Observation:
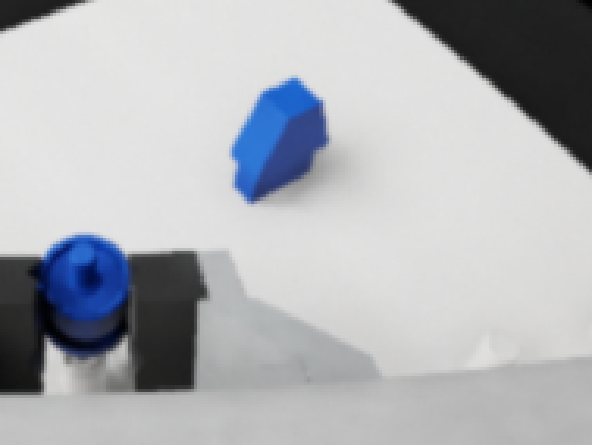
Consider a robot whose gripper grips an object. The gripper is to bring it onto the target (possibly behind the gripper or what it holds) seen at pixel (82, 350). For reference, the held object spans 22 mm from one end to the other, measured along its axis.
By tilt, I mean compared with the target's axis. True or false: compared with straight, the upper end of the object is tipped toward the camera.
True

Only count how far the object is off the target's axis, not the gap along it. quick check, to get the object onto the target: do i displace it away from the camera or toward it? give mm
away from the camera, 2 mm

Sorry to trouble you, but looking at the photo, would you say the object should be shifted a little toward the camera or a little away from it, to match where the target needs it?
away
